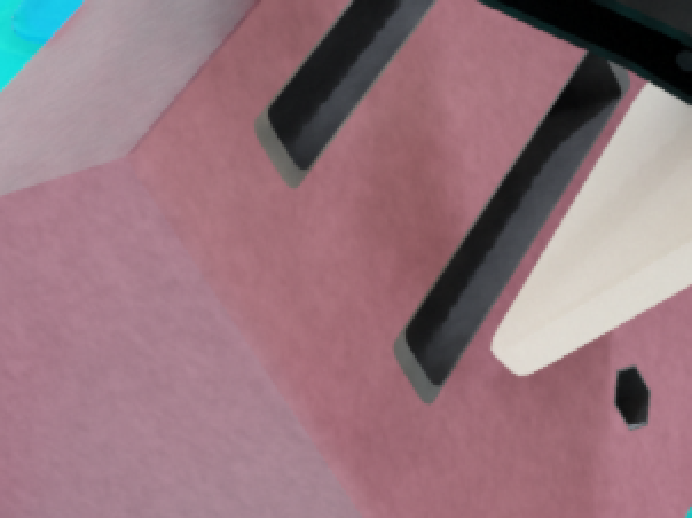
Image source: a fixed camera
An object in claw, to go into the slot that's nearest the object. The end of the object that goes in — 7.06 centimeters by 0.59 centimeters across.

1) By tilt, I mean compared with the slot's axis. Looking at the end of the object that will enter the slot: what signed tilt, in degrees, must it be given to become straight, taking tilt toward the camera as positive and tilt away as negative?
9°
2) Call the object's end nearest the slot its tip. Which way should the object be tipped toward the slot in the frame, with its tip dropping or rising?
rising
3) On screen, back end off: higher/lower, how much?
Higher, 15°
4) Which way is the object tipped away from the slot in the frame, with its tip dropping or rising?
dropping
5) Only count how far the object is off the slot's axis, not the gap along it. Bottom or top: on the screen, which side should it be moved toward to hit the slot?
top
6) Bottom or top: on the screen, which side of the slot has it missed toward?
bottom
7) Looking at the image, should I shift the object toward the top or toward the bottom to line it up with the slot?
Shift it toward the top of the image.
